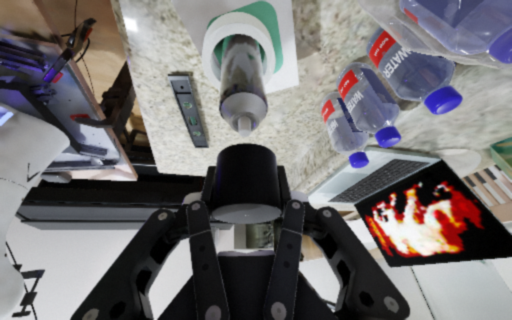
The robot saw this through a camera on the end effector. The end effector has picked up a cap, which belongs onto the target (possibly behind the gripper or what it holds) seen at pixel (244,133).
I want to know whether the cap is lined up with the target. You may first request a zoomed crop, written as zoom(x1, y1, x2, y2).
zoom(220, 100, 330, 210)
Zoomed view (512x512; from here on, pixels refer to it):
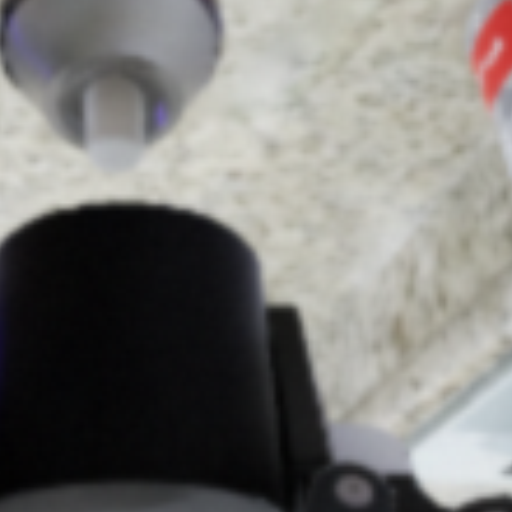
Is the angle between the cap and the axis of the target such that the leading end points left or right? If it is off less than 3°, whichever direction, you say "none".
none
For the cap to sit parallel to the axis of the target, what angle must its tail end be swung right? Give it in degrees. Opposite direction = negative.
1.9
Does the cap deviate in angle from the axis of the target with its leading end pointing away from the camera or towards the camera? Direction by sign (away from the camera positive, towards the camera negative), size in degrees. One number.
-0.1
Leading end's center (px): x=124, y=284
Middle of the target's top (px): x=115, y=156
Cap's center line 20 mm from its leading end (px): x=125, y=381
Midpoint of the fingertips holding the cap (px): x=124, y=335
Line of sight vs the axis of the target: 48.9°
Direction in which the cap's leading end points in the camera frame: [-0.03, -0.84, 0.54]
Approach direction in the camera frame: [-0.06, -0.84, 0.54]
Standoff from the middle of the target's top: 3.00 cm
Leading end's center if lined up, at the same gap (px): x=120, y=280
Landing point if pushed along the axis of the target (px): x=119, y=162
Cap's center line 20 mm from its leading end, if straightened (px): x=129, y=381
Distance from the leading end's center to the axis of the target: 0.19 cm
